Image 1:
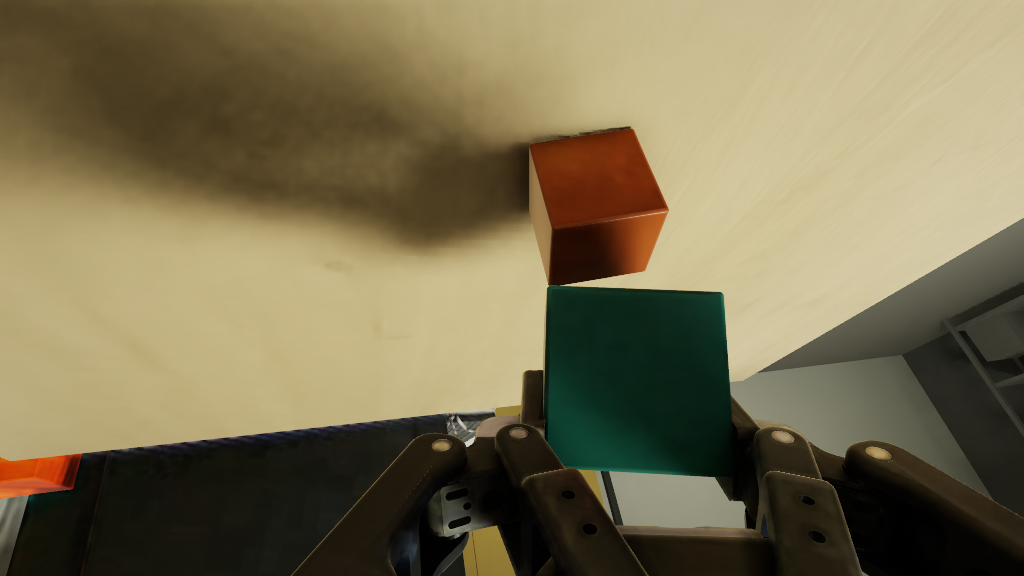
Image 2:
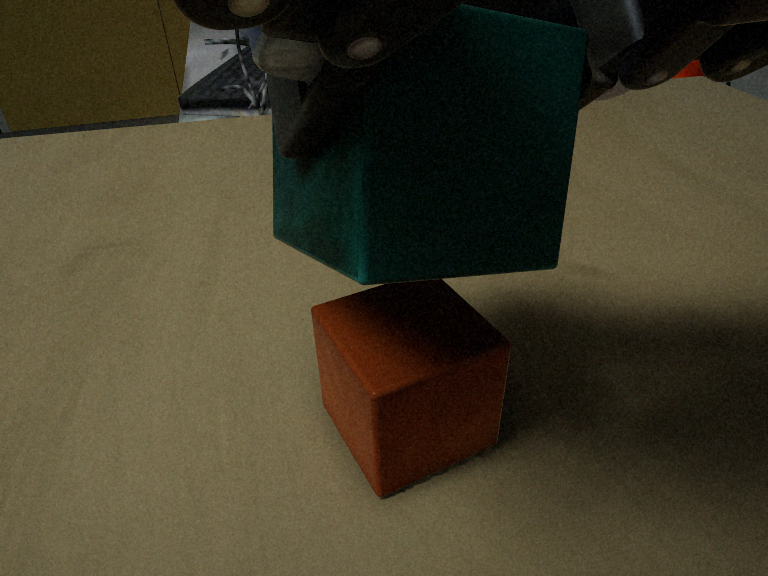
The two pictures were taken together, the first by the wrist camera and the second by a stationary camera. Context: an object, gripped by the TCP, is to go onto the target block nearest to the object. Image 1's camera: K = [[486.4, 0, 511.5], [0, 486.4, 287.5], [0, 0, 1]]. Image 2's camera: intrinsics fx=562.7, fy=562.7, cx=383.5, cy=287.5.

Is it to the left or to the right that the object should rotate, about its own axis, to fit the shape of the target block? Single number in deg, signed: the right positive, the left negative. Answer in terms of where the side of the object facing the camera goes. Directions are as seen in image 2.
-2
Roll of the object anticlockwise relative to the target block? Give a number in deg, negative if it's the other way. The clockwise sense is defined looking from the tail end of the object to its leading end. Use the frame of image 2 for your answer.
2
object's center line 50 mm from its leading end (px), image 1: (621, 462)
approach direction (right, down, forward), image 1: [-0.18, -0.86, 0.49]
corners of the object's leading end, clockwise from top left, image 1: (547, 284), (726, 290), (676, 320), (543, 315)
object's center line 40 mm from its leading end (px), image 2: (419, 76)
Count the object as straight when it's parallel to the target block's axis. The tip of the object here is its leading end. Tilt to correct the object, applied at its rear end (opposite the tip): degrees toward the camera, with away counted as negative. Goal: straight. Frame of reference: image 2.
20°
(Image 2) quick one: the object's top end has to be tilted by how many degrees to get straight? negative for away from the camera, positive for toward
+20°
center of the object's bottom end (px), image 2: (406, 253)
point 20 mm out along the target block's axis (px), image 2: (406, 257)
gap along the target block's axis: 21.1 mm
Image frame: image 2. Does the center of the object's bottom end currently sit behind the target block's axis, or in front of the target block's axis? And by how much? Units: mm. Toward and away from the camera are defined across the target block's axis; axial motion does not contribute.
behind, 0.1 mm
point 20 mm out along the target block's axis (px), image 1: (620, 302)
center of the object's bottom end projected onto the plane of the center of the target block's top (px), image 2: (406, 322)
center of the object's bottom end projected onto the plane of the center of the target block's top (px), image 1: (604, 253)
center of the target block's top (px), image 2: (406, 322)
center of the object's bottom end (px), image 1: (621, 305)
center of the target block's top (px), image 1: (604, 253)
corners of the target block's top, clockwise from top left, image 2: (308, 305), (432, 266), (514, 342), (370, 397)
